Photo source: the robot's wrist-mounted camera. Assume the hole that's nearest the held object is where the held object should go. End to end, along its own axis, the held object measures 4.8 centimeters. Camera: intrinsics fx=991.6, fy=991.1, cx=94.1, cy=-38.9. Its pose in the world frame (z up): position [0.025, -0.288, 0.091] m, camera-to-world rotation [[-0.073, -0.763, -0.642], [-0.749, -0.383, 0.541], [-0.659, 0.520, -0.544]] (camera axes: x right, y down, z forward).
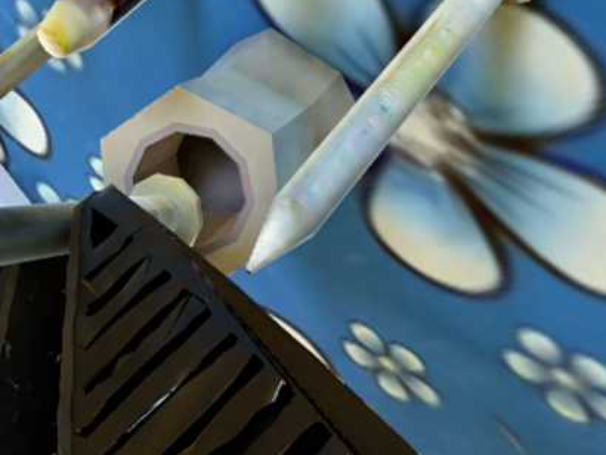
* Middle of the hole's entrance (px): [187, 189]
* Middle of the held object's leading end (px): [170, 214]
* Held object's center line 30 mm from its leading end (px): [45, 230]
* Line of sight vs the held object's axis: 21°
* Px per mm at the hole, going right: 8.4
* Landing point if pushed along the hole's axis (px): [173, 211]
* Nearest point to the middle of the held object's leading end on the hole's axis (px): [184, 191]
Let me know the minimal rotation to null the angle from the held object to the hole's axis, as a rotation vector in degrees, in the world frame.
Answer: [5, -6, -7]
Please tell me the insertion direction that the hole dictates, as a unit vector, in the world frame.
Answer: [-0.64, 0.23, -0.73]
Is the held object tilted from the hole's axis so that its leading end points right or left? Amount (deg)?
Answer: Right, 5°
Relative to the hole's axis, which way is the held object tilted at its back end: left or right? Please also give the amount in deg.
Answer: Left, 5°
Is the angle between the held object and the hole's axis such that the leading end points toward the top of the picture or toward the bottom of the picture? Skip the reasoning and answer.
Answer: Down
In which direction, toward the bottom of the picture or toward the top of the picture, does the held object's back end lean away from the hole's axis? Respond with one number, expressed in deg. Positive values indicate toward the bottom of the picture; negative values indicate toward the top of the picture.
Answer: -9
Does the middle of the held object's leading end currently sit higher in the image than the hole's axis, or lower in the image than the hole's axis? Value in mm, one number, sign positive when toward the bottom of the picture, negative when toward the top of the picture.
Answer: 2.7
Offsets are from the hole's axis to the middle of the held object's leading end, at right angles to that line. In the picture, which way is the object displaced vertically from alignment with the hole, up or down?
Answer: Down
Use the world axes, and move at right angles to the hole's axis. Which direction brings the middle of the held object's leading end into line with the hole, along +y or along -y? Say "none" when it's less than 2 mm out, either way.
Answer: none
